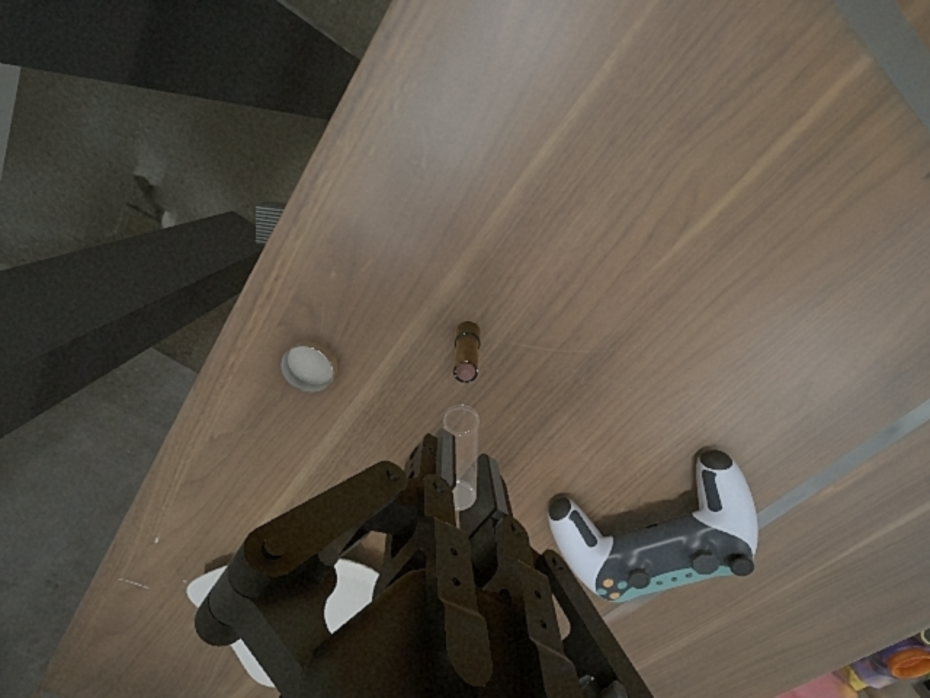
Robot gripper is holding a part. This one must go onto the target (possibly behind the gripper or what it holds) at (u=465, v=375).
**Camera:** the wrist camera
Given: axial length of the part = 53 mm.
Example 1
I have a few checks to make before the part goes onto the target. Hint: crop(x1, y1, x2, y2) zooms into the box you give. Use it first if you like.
crop(370, 360, 520, 510)
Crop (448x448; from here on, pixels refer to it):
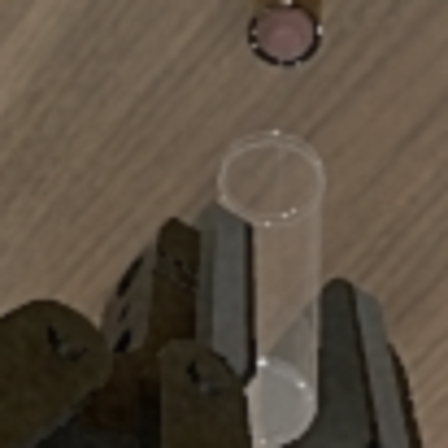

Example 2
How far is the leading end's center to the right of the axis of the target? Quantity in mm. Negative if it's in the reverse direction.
-0.5

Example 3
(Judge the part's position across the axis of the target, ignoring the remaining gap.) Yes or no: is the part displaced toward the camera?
No

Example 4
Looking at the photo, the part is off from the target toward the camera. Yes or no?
No

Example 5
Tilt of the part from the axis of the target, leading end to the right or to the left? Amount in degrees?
0°

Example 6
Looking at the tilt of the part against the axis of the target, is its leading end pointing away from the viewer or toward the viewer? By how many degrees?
0°

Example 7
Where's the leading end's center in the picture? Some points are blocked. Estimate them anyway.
[272, 174]

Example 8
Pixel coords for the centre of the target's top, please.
[283, 43]

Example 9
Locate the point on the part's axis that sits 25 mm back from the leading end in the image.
[264, 270]

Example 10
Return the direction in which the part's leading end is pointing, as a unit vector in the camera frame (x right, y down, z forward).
[0.04, -0.45, 0.89]

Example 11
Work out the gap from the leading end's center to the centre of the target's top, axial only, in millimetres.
33.8

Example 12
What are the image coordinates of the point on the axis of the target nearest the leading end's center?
[277, 141]

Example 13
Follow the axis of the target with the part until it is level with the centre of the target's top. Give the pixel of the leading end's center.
[279, 73]
